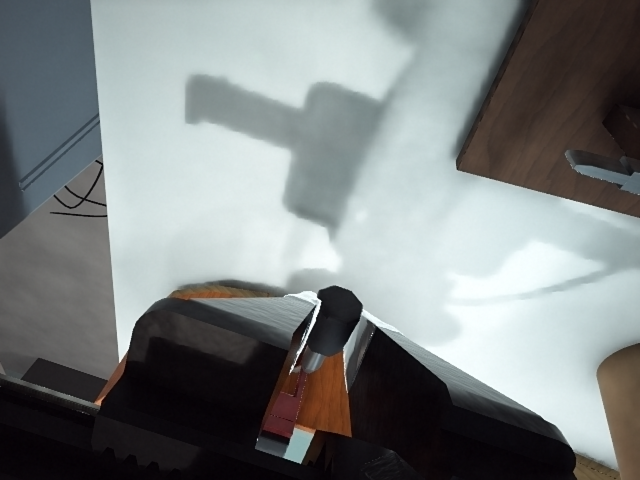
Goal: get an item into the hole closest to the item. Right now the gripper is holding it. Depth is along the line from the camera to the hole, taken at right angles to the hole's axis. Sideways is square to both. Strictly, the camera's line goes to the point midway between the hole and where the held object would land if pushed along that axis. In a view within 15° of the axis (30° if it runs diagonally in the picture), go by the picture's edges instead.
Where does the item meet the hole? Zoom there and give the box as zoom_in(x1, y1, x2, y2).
zoom_in(240, 320, 400, 480)
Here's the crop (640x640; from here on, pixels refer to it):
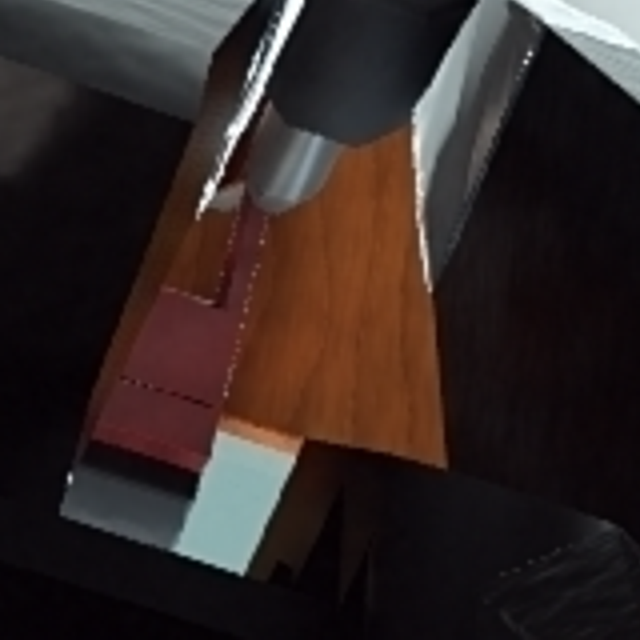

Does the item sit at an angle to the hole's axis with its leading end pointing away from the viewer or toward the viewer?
toward

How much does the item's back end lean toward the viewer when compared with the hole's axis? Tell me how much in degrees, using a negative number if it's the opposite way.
-4

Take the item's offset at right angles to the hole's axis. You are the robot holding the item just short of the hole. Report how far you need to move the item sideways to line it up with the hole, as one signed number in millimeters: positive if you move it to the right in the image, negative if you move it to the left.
-7.1 mm

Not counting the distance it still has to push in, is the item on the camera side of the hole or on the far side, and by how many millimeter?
On the camera side, 2.5 mm.
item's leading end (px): [272, 191]
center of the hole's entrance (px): [202, 185]
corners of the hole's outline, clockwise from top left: [185, 78], [269, 106], [220, 303], [126, 273]
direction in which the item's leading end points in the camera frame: [-0.29, 0.73, 0.62]
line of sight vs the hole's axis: 31°
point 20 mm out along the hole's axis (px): [243, 87]
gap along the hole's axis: 9.1 mm
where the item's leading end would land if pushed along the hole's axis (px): [252, 232]
